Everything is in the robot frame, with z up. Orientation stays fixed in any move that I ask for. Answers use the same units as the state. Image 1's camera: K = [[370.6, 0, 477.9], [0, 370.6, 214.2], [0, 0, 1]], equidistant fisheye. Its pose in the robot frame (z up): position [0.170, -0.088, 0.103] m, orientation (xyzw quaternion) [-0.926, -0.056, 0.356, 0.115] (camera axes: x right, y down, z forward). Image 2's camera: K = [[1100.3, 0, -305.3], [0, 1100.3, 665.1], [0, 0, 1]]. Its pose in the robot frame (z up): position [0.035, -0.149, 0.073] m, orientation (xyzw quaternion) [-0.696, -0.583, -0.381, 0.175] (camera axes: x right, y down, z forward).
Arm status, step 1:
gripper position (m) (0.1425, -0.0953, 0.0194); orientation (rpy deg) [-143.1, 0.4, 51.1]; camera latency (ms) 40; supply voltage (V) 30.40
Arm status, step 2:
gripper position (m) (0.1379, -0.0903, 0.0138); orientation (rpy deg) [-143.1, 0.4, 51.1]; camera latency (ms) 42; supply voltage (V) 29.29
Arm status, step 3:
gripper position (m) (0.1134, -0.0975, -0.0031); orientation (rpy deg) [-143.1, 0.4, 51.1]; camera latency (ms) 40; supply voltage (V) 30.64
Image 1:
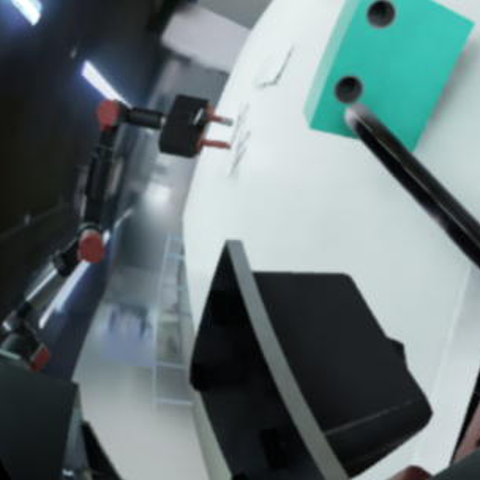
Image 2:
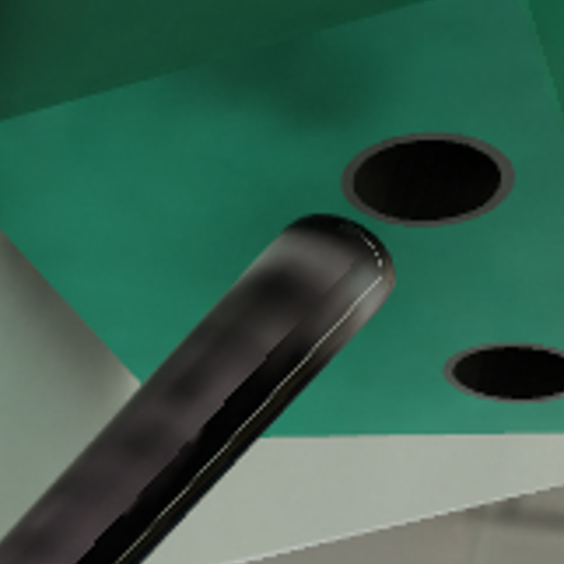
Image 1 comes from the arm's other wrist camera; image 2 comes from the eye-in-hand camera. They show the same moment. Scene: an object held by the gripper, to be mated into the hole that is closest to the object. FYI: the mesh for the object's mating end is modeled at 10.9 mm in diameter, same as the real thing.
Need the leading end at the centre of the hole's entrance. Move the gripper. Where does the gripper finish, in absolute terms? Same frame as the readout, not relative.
(0.1077, -0.0868, -0.0002)
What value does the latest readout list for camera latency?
40 ms
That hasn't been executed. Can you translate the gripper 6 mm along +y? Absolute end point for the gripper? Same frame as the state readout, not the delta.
(0.1134, -0.0915, -0.0031)
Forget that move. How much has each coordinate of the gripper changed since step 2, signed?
(-0.0245, -0.0072, -0.0169)
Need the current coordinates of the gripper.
(0.1134, -0.0975, -0.0031)
